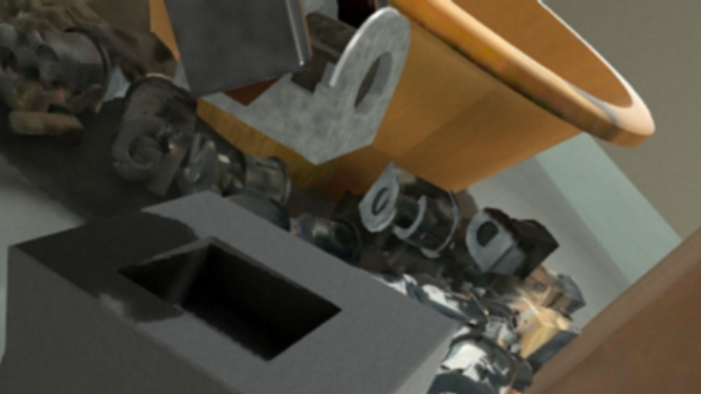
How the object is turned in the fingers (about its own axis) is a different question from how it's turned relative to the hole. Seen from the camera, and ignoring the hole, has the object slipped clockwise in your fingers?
No

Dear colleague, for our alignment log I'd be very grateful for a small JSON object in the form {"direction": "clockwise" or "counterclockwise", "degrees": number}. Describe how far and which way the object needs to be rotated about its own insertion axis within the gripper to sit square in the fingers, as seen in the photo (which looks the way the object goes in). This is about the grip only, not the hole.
{"direction": "clockwise", "degrees": 2}

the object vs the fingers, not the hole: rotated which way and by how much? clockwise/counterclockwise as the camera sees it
counterclockwise, 2°

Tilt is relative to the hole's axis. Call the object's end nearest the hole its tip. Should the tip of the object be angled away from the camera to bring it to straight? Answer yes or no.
no

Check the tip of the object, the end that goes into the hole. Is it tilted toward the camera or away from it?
Away from it

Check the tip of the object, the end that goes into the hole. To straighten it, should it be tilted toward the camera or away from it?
Toward the camera

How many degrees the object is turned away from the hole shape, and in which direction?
3° counterclockwise

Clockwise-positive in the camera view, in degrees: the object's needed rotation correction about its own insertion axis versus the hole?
3°

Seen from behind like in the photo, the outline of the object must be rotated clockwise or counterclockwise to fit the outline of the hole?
clockwise

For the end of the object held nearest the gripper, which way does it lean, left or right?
right

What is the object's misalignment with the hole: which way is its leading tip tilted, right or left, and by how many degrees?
Left, 4 degrees

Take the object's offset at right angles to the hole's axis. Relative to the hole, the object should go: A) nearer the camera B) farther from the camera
A

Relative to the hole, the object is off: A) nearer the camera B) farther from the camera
B

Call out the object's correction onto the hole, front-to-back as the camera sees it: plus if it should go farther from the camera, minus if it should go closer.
-18.6 mm
